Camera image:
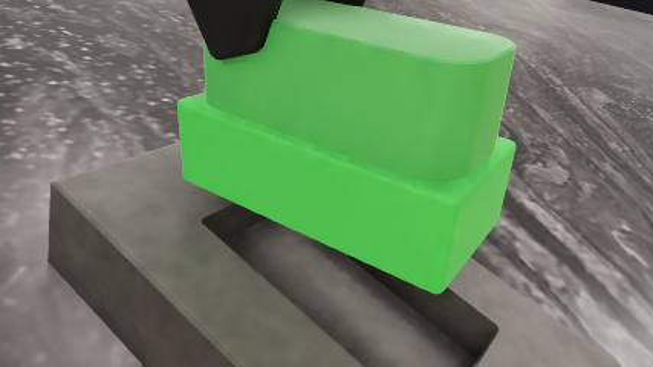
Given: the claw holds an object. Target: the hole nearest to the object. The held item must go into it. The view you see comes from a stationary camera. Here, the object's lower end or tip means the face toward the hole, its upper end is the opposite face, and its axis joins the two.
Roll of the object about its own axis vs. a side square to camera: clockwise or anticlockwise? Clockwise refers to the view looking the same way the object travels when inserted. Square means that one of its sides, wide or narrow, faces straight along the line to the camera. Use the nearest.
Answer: clockwise

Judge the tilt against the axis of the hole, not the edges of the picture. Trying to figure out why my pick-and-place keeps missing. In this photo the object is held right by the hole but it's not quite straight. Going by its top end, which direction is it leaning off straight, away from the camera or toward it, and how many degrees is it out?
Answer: Away from the camera, 4°

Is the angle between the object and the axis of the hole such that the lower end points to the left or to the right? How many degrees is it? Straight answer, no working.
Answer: right, 15°

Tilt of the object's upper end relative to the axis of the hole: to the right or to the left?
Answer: left

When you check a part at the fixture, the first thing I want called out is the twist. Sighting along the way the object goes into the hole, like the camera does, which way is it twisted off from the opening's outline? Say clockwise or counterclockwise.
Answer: counterclockwise

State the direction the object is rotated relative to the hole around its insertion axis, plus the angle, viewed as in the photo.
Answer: counterclockwise, 2°

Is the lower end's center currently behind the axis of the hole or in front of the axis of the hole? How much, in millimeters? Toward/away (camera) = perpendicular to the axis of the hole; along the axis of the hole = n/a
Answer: behind, 2.5 mm

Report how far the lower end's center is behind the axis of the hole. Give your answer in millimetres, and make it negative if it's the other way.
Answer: 2.5

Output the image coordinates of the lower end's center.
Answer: (338, 198)

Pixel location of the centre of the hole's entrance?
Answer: (353, 275)

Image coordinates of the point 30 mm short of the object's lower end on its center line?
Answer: (348, 64)

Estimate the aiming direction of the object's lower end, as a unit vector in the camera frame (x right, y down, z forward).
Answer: [-0.10, 0.91, 0.41]

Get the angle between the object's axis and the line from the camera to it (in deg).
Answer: 60°

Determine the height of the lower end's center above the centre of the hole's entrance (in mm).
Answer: 16.5 mm

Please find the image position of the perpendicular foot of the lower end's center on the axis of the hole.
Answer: (377, 223)

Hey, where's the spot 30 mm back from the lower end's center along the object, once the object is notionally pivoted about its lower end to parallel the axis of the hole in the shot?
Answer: (386, 79)
